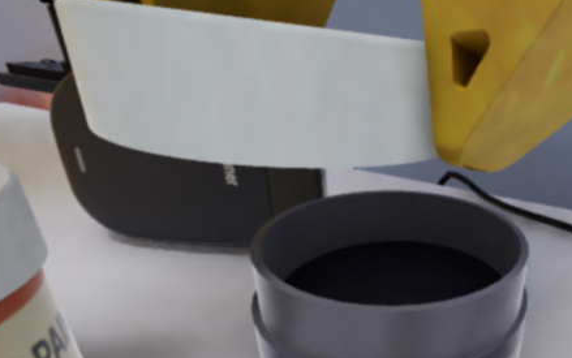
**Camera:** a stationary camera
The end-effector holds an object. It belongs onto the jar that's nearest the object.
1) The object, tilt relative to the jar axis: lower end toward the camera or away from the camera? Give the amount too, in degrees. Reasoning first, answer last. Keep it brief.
Lower end at (306, 126)
10 mm back along its center line: (301, 62)
If it were straight, that would be at (299, 62)
The difference has a component of 0.2 px away from the camera
At about 0.75 px/mm, that's 0.2 / 0.75 = 0.3 mm
Its top leans asin(0.3 / 10) = 2° that way, so its lower end points toward the camera
Answer: Toward, 2°
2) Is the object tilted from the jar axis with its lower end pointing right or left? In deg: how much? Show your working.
Lower end at (306, 126)
10 mm back along its center line: (301, 62)
If it were straight, that would be at (299, 62)
The difference has a component of 1.8 px right
At about 6.84 px/mm, that's 1.8 / 6.84 = 0.3 mm
Its top leans asin(0.3 / 10) = 2° that way, so its lower end points left
Answer: Left, 2°
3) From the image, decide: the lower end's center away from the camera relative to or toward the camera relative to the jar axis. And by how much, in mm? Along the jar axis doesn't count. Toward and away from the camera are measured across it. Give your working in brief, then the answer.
Lower end at (306, 126), jar at (398, 234)
Gap along the axis ≈ 17.7 mm
Pushed straight on, it lands at (315, 222)
Its miss has a component of 14.8 px away from the camera
Scale that way ≈ 2.22 px/mm
Offset = 14.8 / 2.22 = 6.7 mm
Answer: Away, 6.7 mm
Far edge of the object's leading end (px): (316, 103)
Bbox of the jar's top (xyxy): [250, 190, 527, 310]
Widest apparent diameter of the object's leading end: 375 px
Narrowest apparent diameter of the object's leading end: 69 px
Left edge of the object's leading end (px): (109, 114)
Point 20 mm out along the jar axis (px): (398, 123)
